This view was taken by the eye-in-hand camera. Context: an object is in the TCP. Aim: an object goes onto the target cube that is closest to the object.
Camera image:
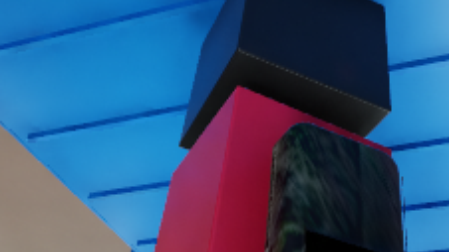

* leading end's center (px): (277, 161)
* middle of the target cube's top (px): (280, 130)
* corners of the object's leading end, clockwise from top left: (238, 83), (392, 148), (307, 219), (172, 173)
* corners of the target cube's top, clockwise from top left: (236, 47), (393, 111), (313, 193), (177, 147)
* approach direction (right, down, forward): [0.04, -0.76, 0.65]
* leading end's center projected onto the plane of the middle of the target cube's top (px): (279, 137)
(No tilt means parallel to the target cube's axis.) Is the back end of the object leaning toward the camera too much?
No
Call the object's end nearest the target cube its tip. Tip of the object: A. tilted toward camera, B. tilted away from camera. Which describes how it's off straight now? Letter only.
A
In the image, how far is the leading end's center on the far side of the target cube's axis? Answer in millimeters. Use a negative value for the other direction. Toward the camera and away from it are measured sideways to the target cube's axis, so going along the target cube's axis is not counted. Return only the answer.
3
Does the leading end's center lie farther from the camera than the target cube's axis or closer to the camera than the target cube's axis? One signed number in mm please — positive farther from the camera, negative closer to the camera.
3
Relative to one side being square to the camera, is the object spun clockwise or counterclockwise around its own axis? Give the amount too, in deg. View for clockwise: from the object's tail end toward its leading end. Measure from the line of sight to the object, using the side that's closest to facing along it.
clockwise, 24°
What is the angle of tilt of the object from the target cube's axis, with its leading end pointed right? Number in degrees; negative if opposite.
1
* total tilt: 2°
